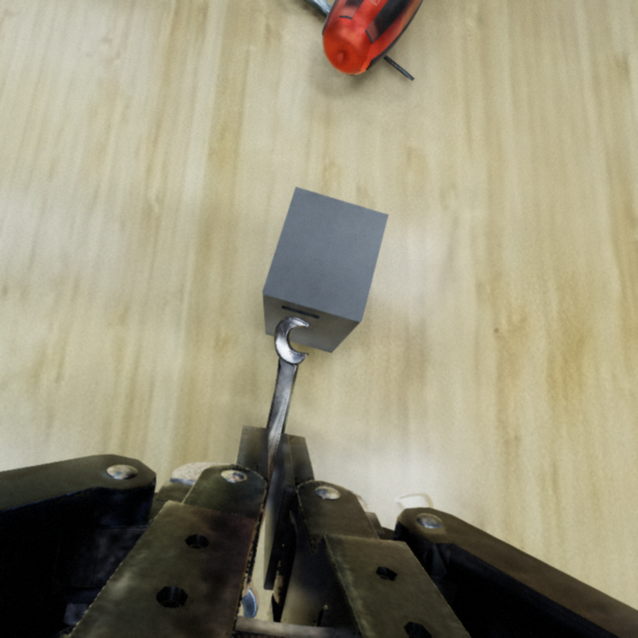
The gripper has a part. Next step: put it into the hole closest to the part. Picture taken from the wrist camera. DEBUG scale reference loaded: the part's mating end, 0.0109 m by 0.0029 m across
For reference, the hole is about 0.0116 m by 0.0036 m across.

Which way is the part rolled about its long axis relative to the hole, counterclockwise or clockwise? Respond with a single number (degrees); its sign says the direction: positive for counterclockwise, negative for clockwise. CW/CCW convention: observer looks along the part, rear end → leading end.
9
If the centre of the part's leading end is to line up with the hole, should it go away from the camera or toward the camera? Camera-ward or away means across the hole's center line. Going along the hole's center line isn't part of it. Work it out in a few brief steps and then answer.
Leading end at (297, 317), hole at (300, 312)
Gap along the axis ≈ 2.5 mm
Pushed straight in, it lands at (300, 308)
Its miss has a component of 3.1 px toward the camera
Scale that way ≈ 0.88 px/mm
Offset = 3.1 / 0.88 = 3.5 mm
Final answer: Away
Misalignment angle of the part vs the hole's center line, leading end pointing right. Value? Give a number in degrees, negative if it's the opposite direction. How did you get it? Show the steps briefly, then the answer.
Leading end at (297, 317)
30 mm back along its center line: (275, 421)
If it were straight, that would be at (267, 423)
The difference has a component of 8.1 px right
At about 3.67 px/mm, that's 8.1 / 3.67 = 2.2 mm
Its rear end leans asin(2.2 / 30) = 4° that way, so its leading end points left
Final answer: -4
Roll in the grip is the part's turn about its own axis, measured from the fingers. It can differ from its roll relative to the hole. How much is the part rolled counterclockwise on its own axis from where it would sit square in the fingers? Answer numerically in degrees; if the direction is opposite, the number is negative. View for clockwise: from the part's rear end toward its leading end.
13
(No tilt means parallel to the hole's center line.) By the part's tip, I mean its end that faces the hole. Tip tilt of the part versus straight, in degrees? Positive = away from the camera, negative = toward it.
-15°
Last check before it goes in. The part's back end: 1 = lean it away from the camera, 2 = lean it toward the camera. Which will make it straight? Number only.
2
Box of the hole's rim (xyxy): [281, 305, 320, 318]
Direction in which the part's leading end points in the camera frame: [0.21, -0.98, -0.01]
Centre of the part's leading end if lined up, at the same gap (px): (298, 320)
